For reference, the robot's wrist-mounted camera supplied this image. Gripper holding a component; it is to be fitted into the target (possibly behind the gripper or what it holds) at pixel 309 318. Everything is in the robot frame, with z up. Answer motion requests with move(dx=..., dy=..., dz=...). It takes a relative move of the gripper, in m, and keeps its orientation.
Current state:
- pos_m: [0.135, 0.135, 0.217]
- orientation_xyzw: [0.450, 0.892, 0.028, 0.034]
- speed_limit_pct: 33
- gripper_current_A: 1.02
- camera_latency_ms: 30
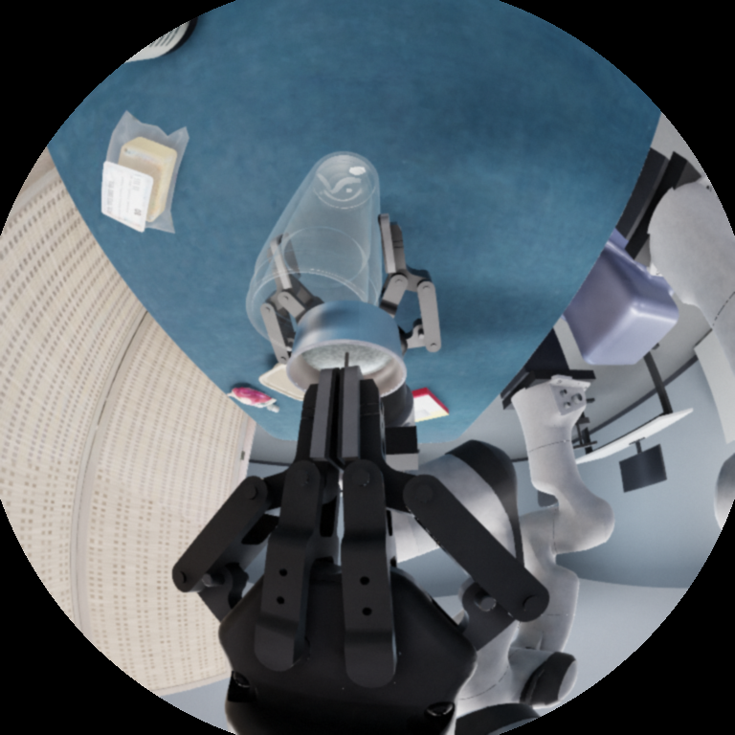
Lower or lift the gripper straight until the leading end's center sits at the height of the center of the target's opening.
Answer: move(dx=0.000, dy=0.000, dz=-0.005)
